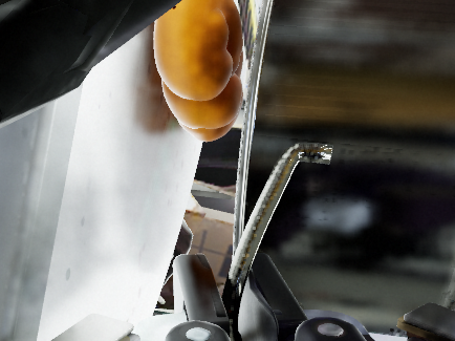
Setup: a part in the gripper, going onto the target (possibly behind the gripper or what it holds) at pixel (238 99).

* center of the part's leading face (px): [273, 128]
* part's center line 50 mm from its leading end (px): [439, 143]
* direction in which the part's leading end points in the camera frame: [-0.95, -0.14, 0.29]
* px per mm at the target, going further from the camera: 0.5
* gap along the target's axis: 13.0 mm
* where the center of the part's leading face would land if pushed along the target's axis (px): [233, 124]
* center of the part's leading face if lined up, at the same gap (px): [278, 102]
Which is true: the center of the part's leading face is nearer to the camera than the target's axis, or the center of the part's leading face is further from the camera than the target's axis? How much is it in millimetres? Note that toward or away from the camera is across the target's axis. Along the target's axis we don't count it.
Can't tell exactly from this view: somewhere between 9.0 mm nearer and 1.0 mm further. I'd look again from closer, or from another side.
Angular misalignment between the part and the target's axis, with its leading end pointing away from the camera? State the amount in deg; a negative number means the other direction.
1
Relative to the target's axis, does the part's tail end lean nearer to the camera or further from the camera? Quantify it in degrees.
nearer, 1°
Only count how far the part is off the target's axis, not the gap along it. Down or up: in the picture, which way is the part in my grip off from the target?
down
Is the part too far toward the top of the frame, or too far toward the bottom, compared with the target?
Too far toward the bottom
